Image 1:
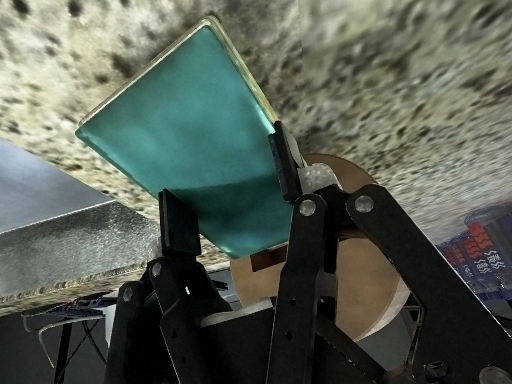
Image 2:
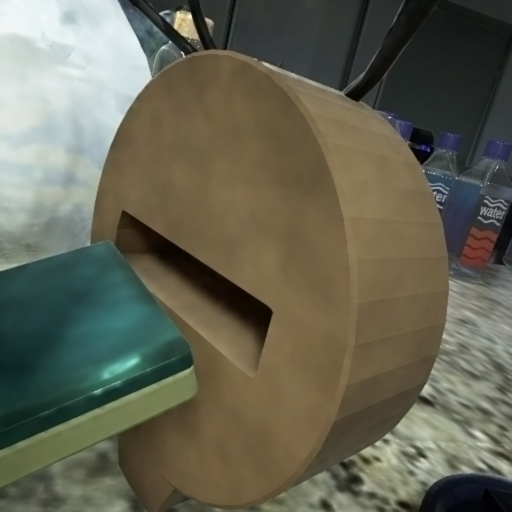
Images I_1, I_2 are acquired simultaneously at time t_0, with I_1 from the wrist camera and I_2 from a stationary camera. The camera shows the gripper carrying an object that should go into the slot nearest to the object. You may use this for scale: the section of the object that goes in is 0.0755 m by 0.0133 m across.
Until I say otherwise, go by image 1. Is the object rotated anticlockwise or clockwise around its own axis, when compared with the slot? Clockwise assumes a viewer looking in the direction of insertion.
anticlockwise

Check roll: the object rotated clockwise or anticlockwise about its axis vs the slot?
anticlockwise

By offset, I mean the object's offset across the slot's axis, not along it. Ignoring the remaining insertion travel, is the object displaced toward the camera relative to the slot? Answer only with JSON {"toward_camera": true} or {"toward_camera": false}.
{"toward_camera": false}

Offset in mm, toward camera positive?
-5 mm

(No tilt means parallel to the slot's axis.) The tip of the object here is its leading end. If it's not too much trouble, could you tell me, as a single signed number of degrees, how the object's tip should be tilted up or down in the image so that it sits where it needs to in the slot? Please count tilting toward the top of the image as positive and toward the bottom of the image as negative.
+24°

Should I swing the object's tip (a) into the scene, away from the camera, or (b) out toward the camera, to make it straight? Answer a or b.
a
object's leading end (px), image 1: (281, 235)
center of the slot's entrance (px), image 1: (295, 242)
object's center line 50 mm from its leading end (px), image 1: (236, 188)
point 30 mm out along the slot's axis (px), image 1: (267, 237)
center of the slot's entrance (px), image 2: (174, 277)
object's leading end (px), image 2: (146, 299)
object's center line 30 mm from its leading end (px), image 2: (31, 340)
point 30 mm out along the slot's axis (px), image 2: (70, 283)
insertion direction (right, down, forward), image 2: [0.74, -0.01, 0.68]
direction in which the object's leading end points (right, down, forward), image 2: [0.86, -0.30, 0.41]
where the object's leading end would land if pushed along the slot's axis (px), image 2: (177, 296)
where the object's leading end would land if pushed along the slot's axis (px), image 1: (289, 237)
